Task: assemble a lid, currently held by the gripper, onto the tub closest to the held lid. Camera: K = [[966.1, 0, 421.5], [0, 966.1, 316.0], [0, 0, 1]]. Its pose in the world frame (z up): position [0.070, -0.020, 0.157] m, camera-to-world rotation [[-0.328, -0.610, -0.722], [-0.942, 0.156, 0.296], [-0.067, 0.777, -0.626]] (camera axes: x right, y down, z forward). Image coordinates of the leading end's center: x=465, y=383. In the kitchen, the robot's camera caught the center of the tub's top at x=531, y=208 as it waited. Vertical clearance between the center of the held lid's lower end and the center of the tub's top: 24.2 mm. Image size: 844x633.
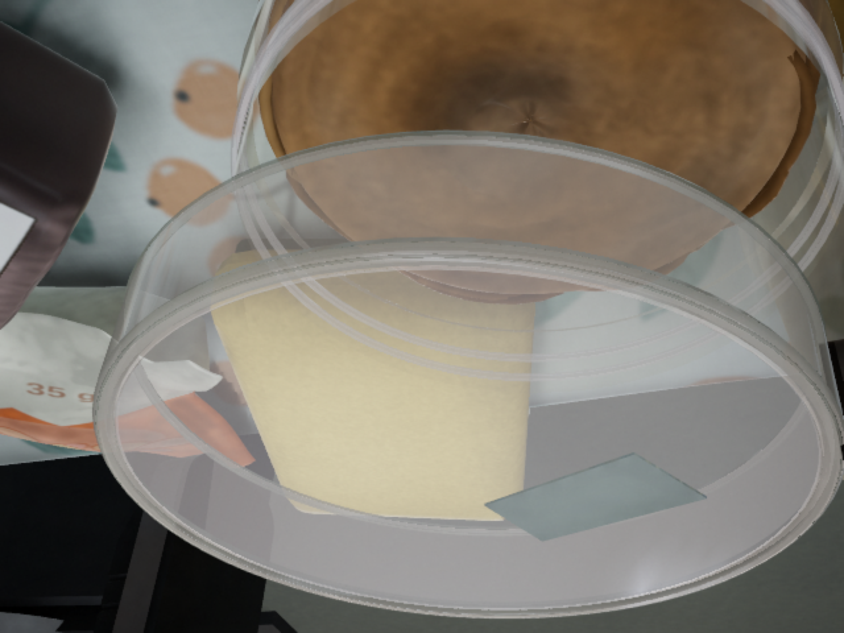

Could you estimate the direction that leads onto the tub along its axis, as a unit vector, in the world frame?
[0.00, 0.00, -1.00]
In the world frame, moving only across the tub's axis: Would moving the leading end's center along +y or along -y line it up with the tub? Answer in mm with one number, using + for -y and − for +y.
+9.5
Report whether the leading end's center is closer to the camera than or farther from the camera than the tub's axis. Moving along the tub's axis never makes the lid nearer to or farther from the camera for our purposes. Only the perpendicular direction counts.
Farther
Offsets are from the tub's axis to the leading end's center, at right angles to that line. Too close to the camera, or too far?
Too far.
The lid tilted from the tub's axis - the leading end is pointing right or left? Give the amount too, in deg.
0°
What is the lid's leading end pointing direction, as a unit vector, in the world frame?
[0.03, -0.02, -1.00]
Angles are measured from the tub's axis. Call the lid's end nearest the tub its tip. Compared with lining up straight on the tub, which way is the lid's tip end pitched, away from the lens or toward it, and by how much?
Toward the lens, 2°
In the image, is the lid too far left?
Yes
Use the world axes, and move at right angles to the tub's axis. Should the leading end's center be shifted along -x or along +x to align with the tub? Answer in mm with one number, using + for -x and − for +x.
-4.0
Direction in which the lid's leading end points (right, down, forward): [0.07, -0.80, 0.60]
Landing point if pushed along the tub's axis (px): x=472, y=241
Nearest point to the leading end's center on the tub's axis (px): x=532, y=354
